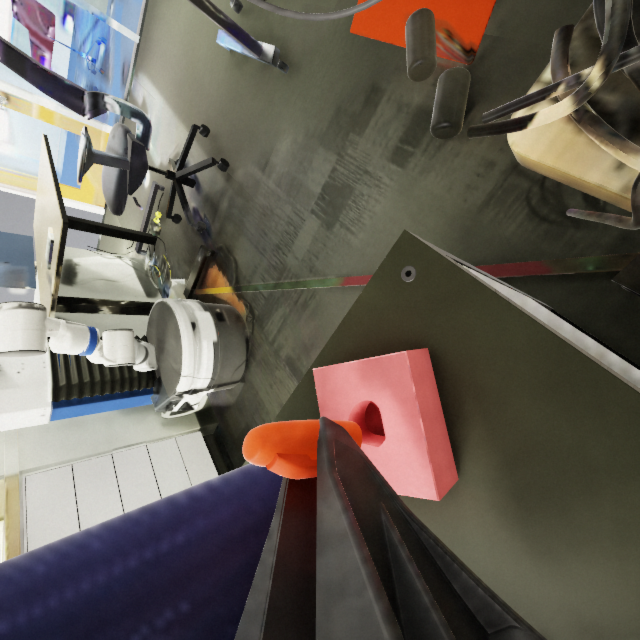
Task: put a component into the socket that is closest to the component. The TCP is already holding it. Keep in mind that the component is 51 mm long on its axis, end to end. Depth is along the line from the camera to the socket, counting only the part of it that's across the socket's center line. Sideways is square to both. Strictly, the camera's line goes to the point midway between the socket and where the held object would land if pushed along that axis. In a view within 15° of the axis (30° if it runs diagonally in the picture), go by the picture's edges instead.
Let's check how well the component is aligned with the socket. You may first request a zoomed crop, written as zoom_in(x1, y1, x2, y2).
zoom_in(220, 360, 460, 600)
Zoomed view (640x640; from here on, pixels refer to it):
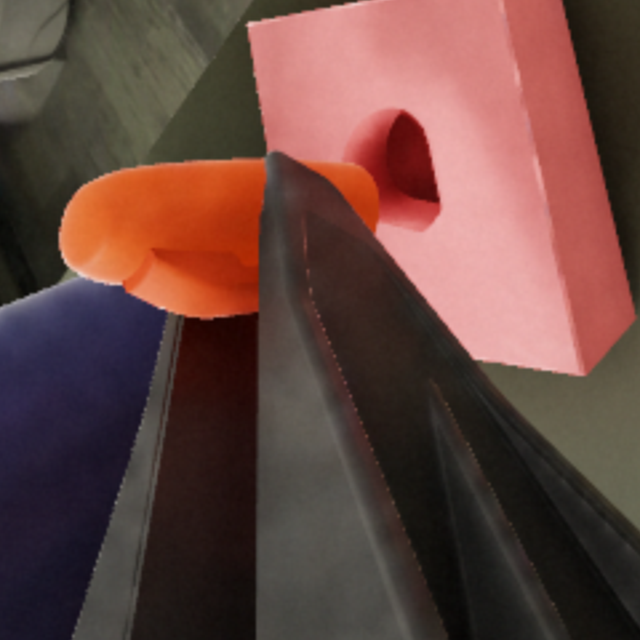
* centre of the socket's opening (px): [387, 169]
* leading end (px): [337, 228]
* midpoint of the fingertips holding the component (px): [263, 204]
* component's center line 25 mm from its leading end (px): [229, 229]
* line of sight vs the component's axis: 40.6°
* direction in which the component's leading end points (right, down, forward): [0.71, 0.27, 0.65]
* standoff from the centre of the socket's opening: 22 mm
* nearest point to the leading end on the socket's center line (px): [317, 199]
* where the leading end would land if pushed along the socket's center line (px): [407, 194]
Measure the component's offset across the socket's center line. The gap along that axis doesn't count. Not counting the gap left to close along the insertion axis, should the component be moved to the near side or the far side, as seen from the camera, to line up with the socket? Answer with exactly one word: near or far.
far
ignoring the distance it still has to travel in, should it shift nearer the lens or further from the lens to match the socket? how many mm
further from the lens, 2 mm
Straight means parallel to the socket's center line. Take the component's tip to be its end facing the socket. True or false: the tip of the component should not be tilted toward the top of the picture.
False
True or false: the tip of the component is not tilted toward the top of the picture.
True
